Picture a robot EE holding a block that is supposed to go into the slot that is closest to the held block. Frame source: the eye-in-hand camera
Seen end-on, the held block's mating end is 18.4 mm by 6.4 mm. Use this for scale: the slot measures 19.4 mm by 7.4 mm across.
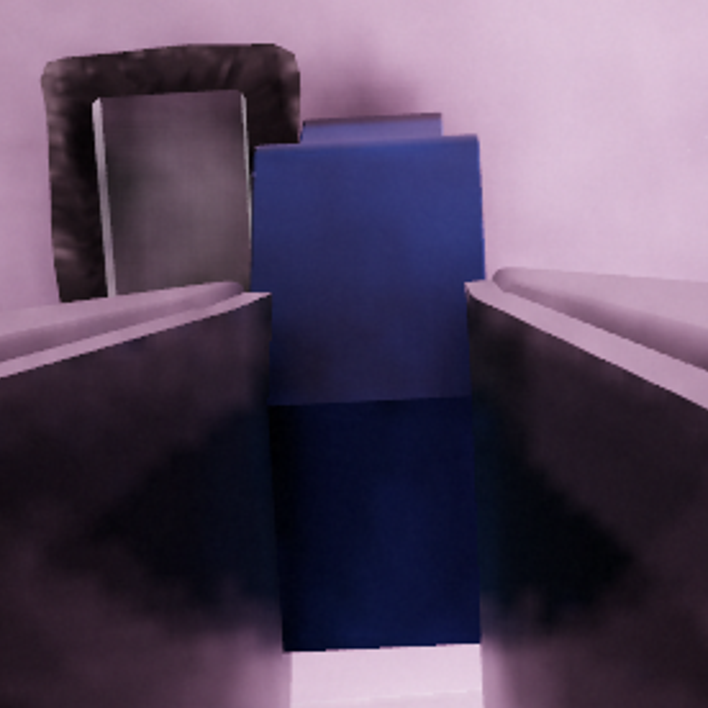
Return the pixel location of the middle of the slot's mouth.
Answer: [181, 279]
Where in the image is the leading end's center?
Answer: [384, 305]
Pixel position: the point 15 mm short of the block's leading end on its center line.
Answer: [380, 416]
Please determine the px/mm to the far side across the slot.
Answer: 18.8
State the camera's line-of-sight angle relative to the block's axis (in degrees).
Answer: 17.6 degrees
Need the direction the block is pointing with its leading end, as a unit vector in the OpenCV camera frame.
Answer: [0.02, -0.26, 0.96]
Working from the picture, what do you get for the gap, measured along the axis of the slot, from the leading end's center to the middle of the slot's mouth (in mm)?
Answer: 4 mm
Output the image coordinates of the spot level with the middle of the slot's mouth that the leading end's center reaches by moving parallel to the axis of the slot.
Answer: [376, 269]
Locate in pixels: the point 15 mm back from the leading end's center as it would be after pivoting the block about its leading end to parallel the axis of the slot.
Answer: [418, 458]
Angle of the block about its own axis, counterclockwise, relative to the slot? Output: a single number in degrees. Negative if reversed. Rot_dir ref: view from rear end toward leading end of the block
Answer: 1.3
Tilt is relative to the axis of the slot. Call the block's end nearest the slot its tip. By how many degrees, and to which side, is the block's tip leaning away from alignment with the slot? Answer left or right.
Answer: 5.2 degrees, right
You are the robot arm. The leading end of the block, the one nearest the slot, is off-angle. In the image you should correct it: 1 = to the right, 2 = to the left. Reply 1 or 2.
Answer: 2
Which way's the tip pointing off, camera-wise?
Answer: Away from the camera.
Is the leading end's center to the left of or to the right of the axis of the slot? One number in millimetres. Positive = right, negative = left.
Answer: 9
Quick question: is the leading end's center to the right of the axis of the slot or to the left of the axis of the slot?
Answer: Right
